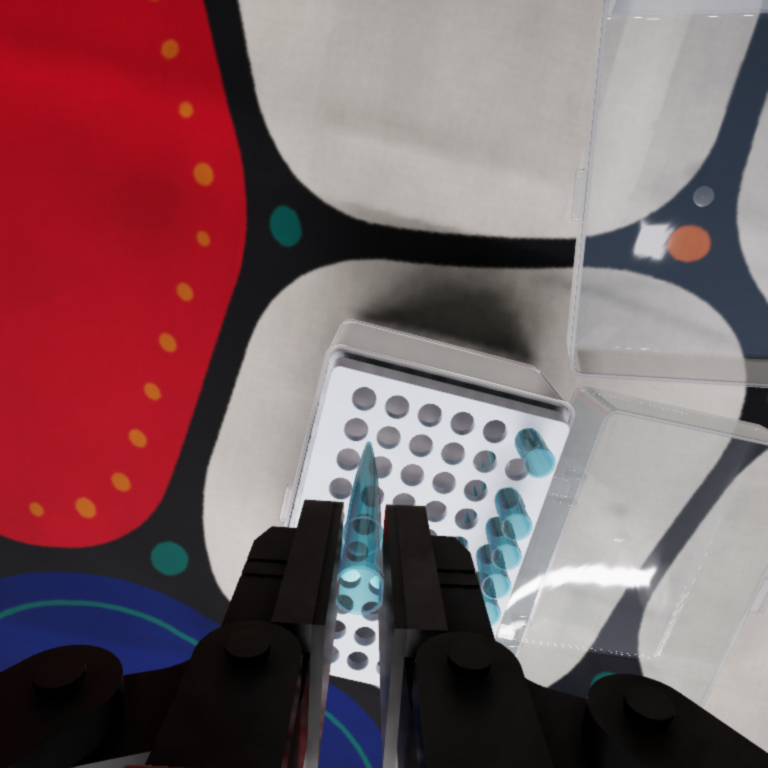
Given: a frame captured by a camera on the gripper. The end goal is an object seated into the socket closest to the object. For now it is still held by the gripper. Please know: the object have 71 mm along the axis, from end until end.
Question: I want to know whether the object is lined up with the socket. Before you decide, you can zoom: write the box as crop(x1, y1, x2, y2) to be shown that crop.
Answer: crop(310, 350, 460, 500)
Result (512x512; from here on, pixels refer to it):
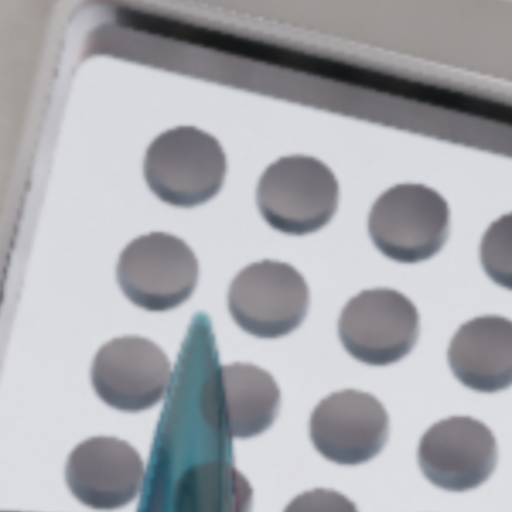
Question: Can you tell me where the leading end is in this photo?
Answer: (201, 320)
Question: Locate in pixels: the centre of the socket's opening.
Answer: (185, 166)
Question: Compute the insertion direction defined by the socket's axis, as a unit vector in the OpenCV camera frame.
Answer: [0.02, -0.29, 0.96]
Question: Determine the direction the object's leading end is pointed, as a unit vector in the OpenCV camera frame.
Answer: [0.00, -0.25, 0.97]
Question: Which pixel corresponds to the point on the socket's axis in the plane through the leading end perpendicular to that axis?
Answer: (165, 298)
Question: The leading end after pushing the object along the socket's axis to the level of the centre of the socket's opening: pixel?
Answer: (215, 184)
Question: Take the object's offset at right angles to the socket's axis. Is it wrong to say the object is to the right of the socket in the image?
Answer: No
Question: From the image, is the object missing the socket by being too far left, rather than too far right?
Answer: No
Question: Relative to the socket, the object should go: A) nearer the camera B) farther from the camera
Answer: A
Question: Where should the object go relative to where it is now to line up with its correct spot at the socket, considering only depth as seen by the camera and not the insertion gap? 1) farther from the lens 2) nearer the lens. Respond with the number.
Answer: 2
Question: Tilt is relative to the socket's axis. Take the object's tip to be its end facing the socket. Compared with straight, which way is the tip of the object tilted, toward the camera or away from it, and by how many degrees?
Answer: Away from the camera, 2°
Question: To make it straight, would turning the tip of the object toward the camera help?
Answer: Yes
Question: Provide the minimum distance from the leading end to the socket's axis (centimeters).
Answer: 0.32
